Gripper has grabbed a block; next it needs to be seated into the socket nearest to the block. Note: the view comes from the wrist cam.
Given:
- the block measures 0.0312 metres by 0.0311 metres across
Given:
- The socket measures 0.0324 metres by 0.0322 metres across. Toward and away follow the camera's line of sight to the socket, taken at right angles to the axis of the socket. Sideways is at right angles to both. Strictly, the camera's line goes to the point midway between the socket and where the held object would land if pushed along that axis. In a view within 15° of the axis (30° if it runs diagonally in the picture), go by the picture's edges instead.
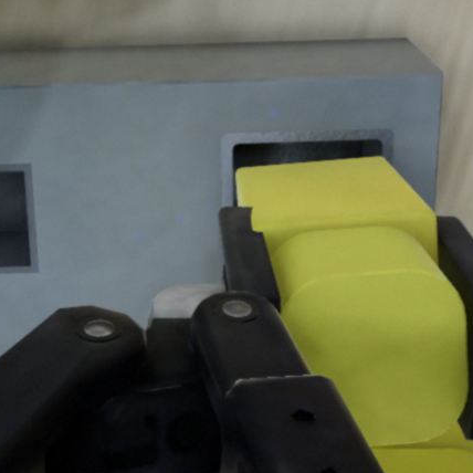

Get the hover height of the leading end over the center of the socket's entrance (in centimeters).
1.02
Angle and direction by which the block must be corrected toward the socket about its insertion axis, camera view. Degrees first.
3° clockwise
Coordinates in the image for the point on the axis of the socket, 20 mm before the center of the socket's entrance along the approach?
[322, 252]
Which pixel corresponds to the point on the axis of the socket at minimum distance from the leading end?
[314, 231]
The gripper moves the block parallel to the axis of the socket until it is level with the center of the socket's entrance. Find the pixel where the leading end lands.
[306, 213]
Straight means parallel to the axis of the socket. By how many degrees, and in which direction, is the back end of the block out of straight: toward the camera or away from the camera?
7°, toward the camera
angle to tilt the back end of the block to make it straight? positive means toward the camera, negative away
-7°
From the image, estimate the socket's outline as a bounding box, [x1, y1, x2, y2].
[232, 139, 382, 279]
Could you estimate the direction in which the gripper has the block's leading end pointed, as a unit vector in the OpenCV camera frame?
[0.00, -0.17, 0.99]
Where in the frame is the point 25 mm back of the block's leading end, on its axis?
[335, 277]
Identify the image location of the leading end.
[314, 233]
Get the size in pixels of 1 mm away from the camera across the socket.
4.2
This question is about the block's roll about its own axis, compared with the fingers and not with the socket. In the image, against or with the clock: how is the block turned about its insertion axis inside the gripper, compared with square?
against the clock
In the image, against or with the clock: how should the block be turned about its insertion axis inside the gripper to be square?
with the clock
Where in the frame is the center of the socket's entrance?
[306, 210]
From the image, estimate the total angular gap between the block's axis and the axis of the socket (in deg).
7
